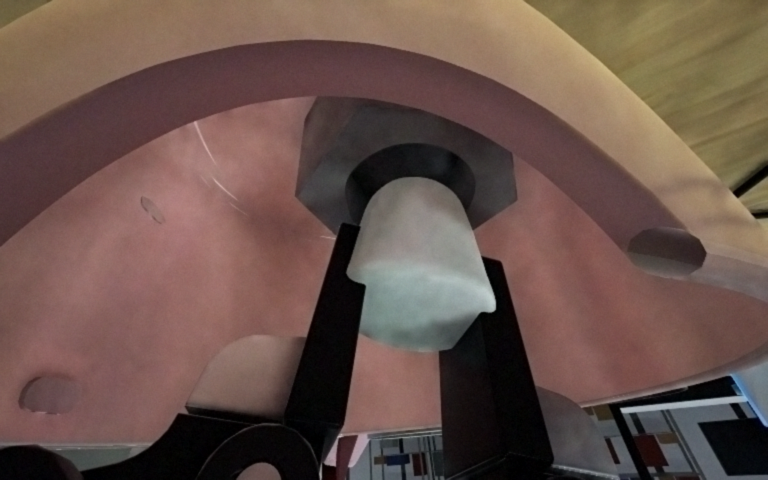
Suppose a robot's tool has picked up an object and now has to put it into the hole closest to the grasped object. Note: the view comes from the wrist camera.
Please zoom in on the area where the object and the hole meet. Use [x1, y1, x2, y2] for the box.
[260, 30, 600, 370]
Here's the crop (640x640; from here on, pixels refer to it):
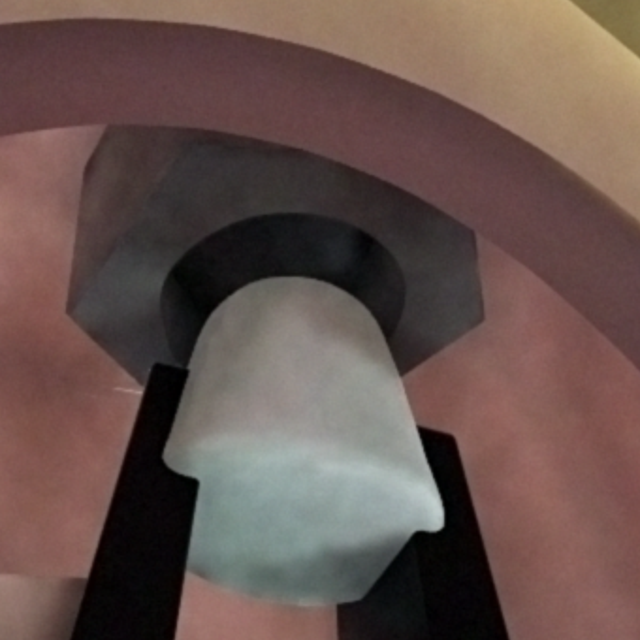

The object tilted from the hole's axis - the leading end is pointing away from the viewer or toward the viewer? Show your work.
If it were straight, the object would be seen about 53° from end-on
It's seen about 37° from end-on
Its rear end leans 53 - 37 = 16° toward the viewer, so its leading end points away from the viewer
Final answer: away

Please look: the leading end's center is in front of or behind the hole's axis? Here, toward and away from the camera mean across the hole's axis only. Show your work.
Leading end at (291, 363), hole at (285, 319)
Gap along the axis ≈ 5.4 mm
Pushed straight in, it lands at (286, 333)
Its miss has a component of 13.7 px away from the viewer
Scale that way ≈ 4.67 px/mm
Offset = 13.7 / 4.67 = 2.9 mm
Final answer: behind

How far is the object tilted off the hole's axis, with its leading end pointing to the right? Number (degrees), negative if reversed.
+6

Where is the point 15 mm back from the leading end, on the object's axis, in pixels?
(290, 440)

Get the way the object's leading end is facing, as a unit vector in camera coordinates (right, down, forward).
[0.08, -0.65, 0.76]
